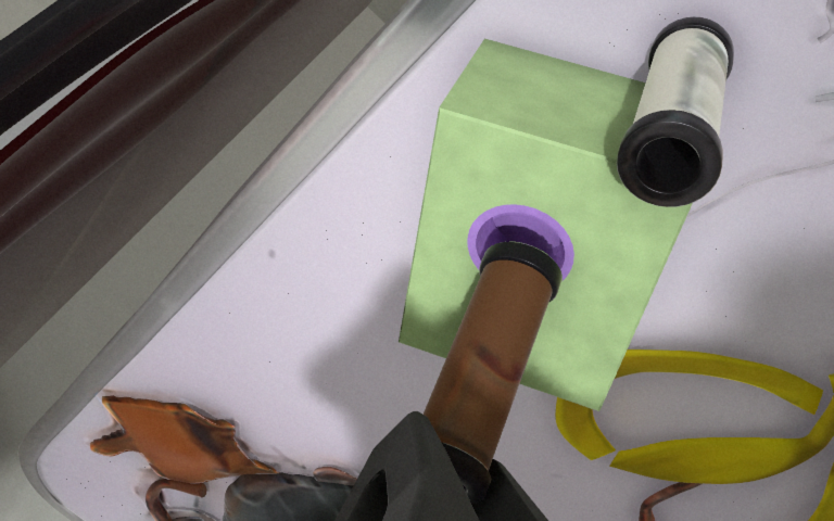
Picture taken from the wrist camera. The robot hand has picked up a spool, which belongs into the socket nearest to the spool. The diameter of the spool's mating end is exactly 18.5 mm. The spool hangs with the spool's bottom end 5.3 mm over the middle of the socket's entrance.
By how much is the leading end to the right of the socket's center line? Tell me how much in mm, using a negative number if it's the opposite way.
2.1

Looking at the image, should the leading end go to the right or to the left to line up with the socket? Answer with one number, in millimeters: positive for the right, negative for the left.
-2.1

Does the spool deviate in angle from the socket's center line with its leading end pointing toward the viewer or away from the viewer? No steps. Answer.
Toward

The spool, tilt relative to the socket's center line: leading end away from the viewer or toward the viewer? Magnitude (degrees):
Toward, 17°
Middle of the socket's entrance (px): [519, 250]
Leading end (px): [523, 266]
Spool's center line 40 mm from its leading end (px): [464, 418]
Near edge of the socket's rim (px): [532, 215]
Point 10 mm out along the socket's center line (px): [509, 275]
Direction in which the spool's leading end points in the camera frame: [0.37, -0.77, 0.52]
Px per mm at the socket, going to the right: 4.3
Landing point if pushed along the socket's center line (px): [528, 252]
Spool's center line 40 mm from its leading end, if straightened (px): [477, 389]
